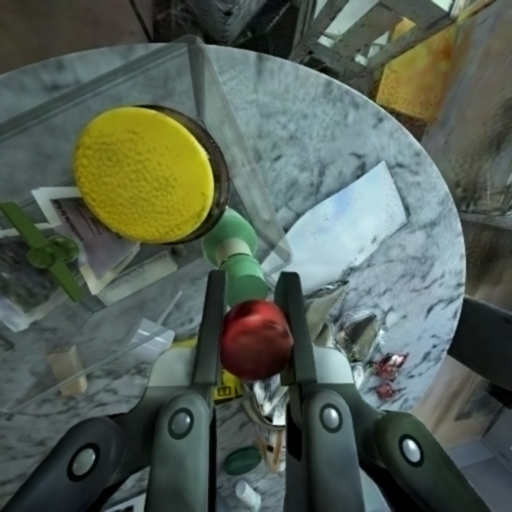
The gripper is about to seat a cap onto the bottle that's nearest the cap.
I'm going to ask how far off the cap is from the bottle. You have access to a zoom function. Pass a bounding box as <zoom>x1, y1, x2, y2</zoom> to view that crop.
<zoom>160, 250, 300, 390</zoom>
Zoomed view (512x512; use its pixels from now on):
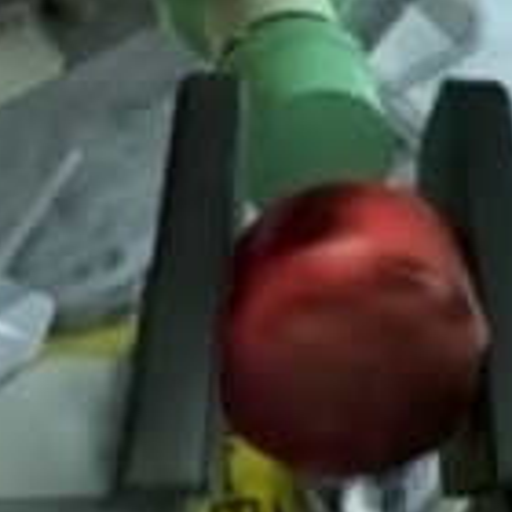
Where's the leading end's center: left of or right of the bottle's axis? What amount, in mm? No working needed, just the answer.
left, 1.5 mm
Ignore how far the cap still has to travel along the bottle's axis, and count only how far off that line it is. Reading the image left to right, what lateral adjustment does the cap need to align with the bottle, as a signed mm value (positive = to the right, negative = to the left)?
+1.5 mm
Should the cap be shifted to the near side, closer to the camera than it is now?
No
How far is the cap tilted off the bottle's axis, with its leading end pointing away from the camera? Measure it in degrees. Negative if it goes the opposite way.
3
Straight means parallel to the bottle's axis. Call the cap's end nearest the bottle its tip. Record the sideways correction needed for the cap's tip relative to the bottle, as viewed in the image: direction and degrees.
Left, 10°
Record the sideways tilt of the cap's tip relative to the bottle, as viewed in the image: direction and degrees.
Right, 10°
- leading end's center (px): [345, 279]
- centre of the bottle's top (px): [319, 162]
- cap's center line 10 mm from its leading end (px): [349, 356]
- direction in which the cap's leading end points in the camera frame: [-0.04, -0.35, 0.94]
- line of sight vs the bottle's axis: 33°
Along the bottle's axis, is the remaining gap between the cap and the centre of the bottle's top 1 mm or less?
no
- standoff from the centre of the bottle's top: 24.9 mm
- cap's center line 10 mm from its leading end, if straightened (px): [369, 354]
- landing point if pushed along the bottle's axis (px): [304, 154]
